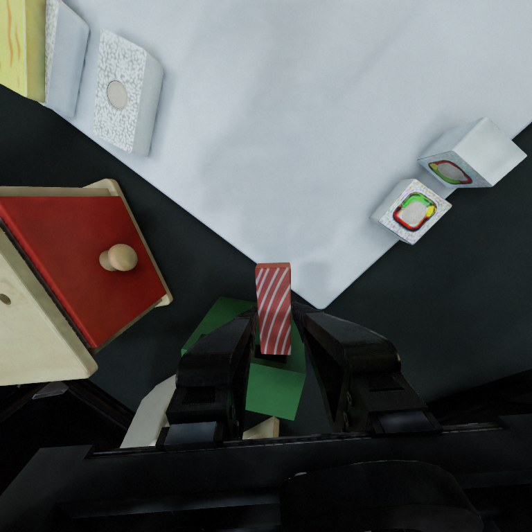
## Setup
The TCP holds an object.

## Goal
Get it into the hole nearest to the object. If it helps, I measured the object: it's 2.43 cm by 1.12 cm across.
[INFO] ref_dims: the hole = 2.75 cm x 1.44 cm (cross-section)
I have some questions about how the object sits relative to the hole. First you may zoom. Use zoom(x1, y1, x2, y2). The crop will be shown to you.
zoom(190, 260, 340, 410)
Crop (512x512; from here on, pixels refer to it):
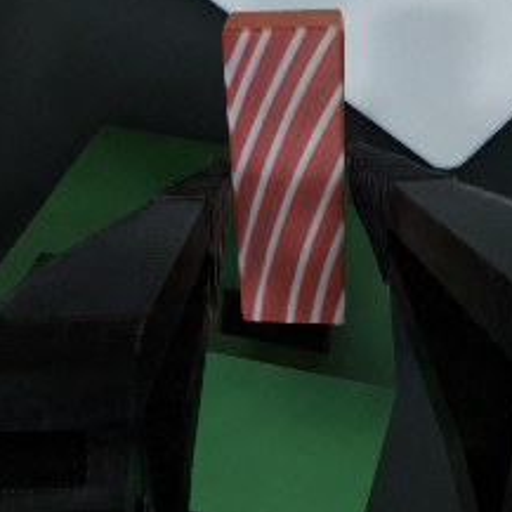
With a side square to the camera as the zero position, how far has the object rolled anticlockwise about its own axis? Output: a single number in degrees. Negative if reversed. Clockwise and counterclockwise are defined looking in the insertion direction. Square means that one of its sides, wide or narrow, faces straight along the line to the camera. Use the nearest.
-4
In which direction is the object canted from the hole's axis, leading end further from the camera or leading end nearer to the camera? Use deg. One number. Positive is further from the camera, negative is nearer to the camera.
0
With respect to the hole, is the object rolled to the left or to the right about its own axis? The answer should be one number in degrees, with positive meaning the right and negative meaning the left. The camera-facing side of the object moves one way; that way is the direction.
2
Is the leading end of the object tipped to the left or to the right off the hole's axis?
Right
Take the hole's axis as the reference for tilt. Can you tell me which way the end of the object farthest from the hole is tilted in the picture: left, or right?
Left
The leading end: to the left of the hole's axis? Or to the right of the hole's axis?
Right
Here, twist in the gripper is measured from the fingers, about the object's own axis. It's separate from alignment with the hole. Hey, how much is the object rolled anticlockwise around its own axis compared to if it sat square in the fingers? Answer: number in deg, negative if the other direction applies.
-7
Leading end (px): (294, 306)
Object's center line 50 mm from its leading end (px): (287, 125)
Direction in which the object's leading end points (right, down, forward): [0.05, 0.94, 0.34]
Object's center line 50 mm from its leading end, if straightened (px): (325, 129)
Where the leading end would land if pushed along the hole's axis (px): (291, 321)
